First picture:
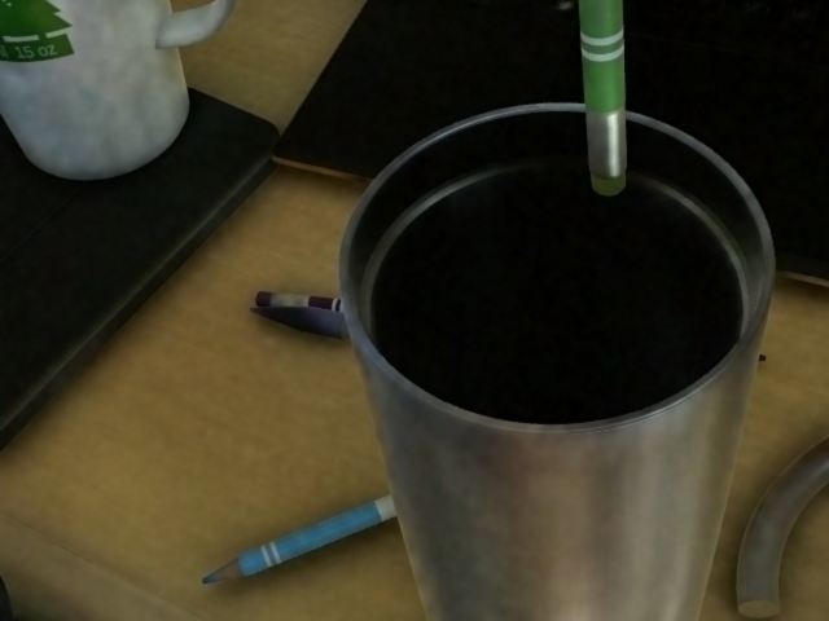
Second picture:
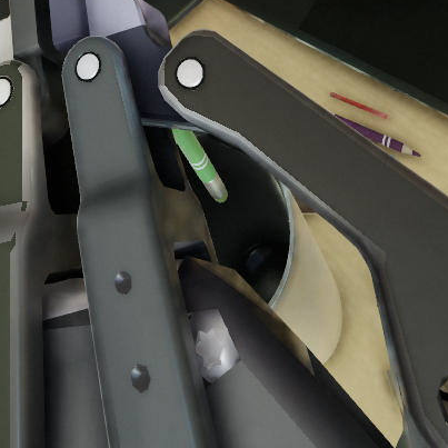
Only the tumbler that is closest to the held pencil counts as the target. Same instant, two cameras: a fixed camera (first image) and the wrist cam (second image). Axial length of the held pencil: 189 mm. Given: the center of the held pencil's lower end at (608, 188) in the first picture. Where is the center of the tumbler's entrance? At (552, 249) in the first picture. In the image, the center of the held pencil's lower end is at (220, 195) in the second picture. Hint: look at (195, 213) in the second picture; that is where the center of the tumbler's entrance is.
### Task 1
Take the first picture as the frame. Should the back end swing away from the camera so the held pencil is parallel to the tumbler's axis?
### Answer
no
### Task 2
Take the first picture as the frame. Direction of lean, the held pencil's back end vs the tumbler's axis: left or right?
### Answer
left
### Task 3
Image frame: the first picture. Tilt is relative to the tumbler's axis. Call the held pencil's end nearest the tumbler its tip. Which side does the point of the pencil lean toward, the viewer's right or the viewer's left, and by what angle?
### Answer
The viewer's right, 3°
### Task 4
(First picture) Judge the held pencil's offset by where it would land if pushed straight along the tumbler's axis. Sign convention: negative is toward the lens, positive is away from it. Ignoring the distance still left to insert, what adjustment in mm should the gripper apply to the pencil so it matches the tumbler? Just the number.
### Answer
-9.4
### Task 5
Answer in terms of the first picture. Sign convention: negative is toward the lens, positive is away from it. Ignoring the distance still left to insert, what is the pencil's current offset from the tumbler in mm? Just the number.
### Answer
9.4
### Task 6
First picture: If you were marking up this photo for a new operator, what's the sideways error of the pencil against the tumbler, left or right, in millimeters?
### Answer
Right, 10.2 mm
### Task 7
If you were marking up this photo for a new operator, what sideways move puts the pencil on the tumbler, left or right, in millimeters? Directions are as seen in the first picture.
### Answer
Left, 10.2 mm
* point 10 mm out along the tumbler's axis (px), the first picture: (551, 212)
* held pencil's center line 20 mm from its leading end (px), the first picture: (604, 98)
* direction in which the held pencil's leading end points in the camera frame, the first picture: [0.14, 0.70, 0.70]
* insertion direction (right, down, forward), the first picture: [0.10, 0.62, 0.78]
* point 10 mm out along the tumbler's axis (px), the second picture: (187, 206)
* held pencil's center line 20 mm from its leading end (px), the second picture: (206, 172)
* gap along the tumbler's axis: 6.3 mm
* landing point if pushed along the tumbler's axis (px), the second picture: (224, 199)
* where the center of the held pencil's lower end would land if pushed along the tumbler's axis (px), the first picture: (608, 211)
